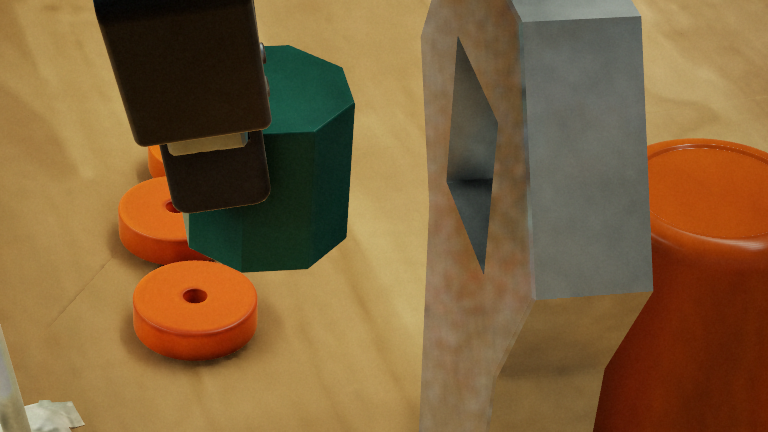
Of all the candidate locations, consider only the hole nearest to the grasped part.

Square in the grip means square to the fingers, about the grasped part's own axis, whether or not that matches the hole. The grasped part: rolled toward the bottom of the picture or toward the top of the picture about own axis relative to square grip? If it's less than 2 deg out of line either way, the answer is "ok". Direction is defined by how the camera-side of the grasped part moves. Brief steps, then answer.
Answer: Across its leading end, its midline runs from (341, 220) to (349, 84)
Square in the fingers, that would run from (339, 212) to (351, 91)
So it's rolled about 9° toward the top of the picture
Answer: up

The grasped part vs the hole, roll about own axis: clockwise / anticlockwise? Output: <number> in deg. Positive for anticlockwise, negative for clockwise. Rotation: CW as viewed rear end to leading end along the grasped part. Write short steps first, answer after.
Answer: Across its leading end, its midline runs from (341, 220) to (349, 84)
Matched to the hole, that would run from (341, 221) to (348, 82)
So it's rolled about 2° clockwise
Answer: -2

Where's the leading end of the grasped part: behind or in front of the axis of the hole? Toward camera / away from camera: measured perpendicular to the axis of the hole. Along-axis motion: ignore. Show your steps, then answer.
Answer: Leading end at (345, 153), hole at (470, 154)
Gap along the axis ≈ 29.2 mm
Pushed straight in, it lands at (466, 146)
Its miss has a component of 3.3 px away from the viewer
Scale that way ≈ 0.97 px/mm
Offset = 3.3 / 0.97 = 3.4 mm
Answer: behind

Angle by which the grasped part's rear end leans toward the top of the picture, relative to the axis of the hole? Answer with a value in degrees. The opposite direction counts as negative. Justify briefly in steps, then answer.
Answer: Leading end at (345, 153)
10 mm back along its center line: (302, 156)
If it were straight, that would be at (302, 156)
The difference has a component of 0.2 px toward the top of the picture
At about 4.3 px/mm, that's 0.2 / 4.3 = 0.0 mm
Its rear end leans asin(0.0 / 10) = 0° that way
Answer: 0

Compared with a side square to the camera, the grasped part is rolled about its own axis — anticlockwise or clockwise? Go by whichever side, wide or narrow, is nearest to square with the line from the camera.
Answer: clockwise
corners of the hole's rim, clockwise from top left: (457, 35), (498, 123), (483, 275), (446, 181)
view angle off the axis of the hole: 77 deg
